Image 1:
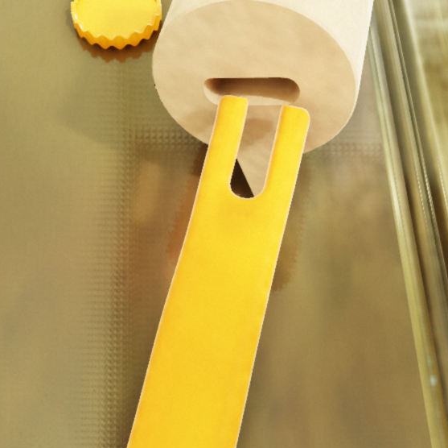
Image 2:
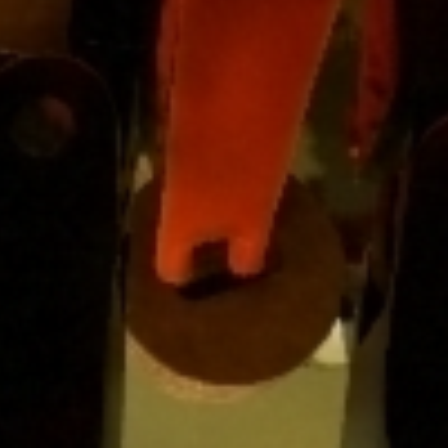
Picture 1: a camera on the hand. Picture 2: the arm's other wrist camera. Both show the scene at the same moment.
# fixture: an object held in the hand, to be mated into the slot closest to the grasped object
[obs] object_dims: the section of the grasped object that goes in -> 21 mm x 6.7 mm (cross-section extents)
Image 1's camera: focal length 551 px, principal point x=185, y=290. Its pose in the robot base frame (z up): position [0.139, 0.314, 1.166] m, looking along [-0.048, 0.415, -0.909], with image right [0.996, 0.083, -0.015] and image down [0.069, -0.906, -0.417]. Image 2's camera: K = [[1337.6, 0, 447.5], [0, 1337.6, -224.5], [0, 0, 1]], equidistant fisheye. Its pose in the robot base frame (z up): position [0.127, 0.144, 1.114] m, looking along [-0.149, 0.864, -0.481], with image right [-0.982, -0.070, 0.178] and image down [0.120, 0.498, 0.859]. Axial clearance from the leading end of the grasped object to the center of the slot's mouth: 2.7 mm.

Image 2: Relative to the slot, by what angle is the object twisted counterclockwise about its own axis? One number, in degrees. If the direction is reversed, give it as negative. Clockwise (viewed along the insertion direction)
-14

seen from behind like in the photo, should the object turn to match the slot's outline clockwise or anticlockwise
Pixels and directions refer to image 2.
anticlockwise

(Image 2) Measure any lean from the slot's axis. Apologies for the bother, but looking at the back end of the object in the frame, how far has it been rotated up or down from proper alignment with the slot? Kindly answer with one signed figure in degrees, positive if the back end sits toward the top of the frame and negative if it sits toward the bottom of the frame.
+7°

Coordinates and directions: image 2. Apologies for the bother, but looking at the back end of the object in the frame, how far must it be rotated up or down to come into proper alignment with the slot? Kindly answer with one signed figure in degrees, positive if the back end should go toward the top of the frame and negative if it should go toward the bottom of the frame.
-7°

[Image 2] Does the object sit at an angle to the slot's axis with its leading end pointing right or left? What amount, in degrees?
1° right

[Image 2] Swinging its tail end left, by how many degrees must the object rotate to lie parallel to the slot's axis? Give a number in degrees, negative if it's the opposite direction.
-1

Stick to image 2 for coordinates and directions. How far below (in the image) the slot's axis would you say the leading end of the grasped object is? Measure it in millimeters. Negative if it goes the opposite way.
+0.4
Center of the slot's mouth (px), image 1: x=250, y=91
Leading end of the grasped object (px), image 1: x=265, y=104
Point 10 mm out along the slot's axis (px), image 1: x=241, y=125
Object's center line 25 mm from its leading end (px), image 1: x=242, y=201
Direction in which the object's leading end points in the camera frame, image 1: [0.24, -0.93, 0.28]
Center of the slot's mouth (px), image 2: x=228, y=268
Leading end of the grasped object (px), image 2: x=208, y=266
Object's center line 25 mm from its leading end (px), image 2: x=215, y=224
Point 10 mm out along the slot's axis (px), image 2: x=232, y=259
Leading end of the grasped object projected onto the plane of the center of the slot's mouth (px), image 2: x=207, y=268
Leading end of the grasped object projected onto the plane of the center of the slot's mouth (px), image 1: x=267, y=96

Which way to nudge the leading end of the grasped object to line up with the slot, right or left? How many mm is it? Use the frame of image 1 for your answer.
4.1 mm left

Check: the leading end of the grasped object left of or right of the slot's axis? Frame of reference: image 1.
Right
